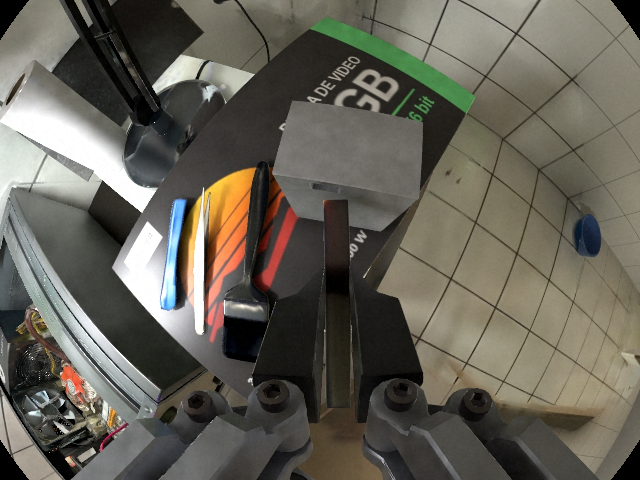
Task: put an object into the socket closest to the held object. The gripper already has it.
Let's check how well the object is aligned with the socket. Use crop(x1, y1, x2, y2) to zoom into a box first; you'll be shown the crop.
crop(270, 160, 410, 300)
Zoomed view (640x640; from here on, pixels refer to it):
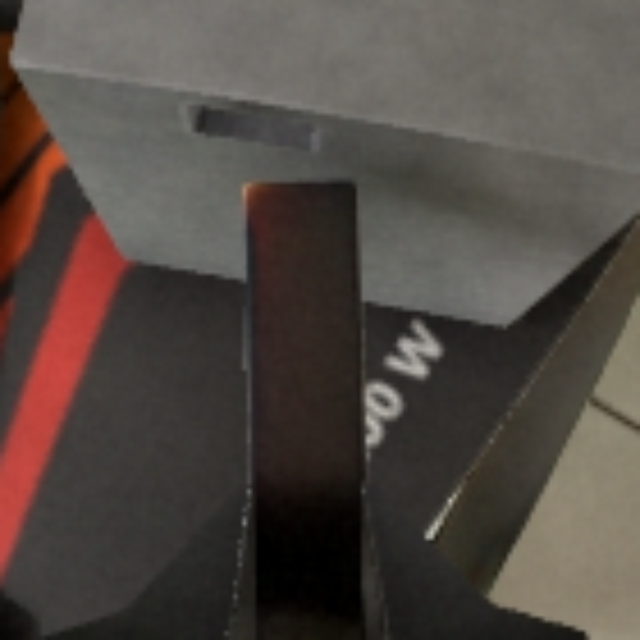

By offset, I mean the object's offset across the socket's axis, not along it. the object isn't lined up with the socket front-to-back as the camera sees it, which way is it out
back, away from the camera

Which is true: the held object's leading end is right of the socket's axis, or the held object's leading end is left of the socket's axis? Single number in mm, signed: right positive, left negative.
4.9

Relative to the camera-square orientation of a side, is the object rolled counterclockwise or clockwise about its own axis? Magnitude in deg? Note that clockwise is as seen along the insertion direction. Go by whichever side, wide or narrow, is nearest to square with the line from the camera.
Clockwise, 1 degree

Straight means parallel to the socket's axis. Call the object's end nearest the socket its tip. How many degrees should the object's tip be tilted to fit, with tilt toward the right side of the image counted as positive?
11°

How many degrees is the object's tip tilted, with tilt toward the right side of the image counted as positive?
-11°

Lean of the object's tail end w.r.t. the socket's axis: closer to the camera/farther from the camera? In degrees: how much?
0 degrees

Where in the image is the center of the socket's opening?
(255, 129)

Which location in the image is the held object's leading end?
(300, 187)

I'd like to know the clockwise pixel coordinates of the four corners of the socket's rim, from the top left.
(186, 104), (322, 126), (319, 153), (193, 132)

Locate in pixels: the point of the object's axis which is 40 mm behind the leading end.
(309, 636)

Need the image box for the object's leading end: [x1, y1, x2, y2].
[242, 177, 358, 197]

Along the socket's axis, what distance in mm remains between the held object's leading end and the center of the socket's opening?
3.8 mm

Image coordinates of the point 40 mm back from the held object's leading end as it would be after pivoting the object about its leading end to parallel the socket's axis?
(219, 628)

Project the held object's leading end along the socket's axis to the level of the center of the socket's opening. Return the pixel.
(307, 148)
